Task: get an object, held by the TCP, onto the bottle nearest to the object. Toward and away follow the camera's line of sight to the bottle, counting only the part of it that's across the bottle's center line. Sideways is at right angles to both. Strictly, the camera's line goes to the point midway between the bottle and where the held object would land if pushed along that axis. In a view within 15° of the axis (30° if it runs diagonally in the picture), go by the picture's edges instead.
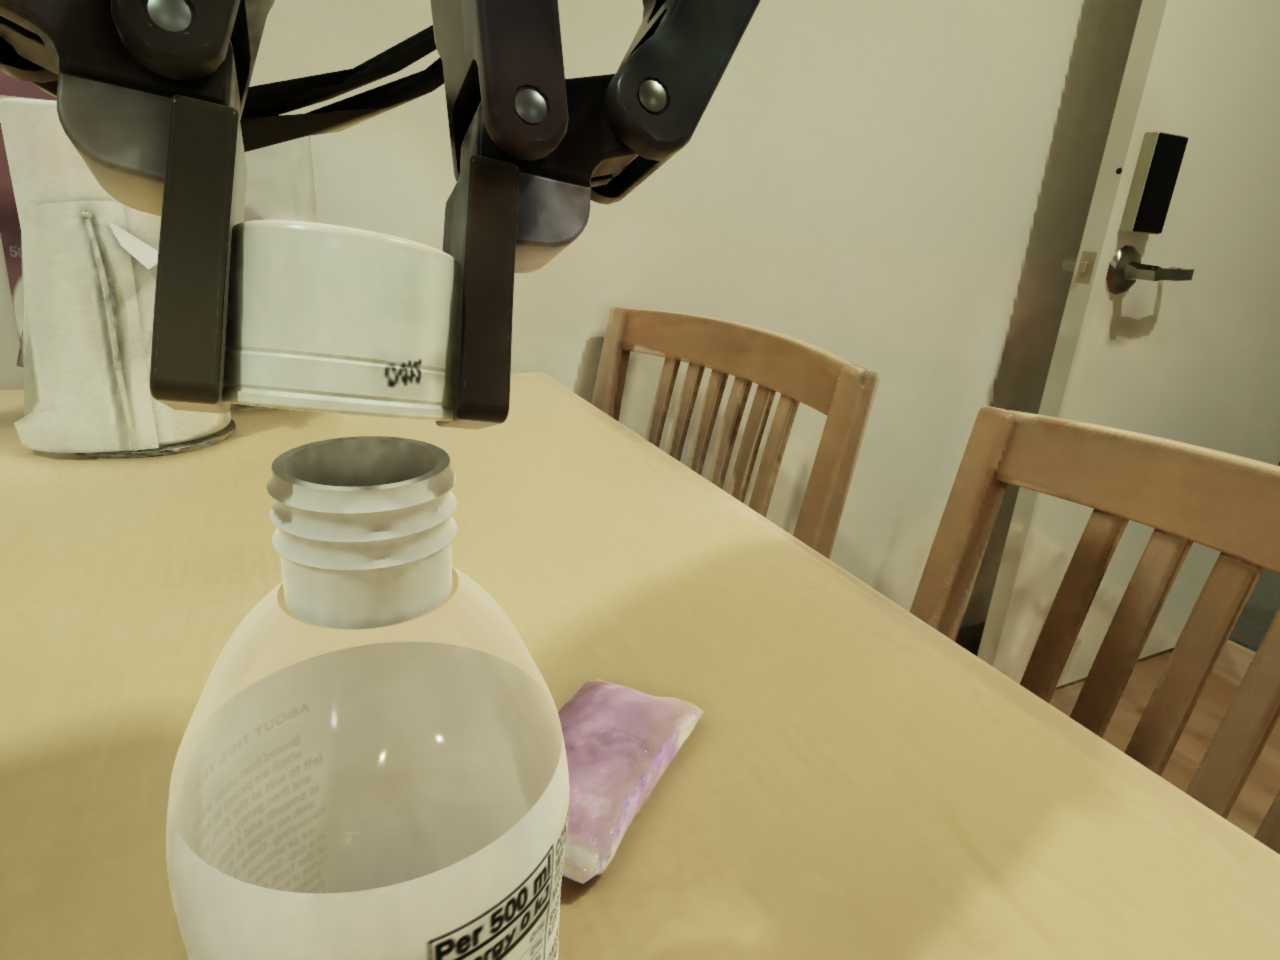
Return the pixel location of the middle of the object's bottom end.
(341, 410)

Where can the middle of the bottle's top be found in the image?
(363, 460)

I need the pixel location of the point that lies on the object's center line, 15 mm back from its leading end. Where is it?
(347, 306)

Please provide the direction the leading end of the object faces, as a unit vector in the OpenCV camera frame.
[-0.09, 0.99, 0.08]

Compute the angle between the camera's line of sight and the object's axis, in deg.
89

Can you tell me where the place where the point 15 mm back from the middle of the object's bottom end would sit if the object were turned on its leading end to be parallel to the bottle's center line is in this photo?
(334, 305)

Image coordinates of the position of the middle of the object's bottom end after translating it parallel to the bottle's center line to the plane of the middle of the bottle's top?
(344, 461)

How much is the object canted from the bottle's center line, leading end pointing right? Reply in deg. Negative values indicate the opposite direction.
-7

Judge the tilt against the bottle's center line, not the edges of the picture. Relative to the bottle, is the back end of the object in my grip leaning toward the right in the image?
Yes

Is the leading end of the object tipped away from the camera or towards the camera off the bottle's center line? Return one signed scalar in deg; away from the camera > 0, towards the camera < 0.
-14

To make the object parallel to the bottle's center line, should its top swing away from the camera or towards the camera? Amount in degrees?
14 deg towards

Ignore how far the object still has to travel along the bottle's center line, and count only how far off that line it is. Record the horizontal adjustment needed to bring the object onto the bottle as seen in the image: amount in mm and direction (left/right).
3 mm right

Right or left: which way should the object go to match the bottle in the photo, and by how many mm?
Right, 3 mm
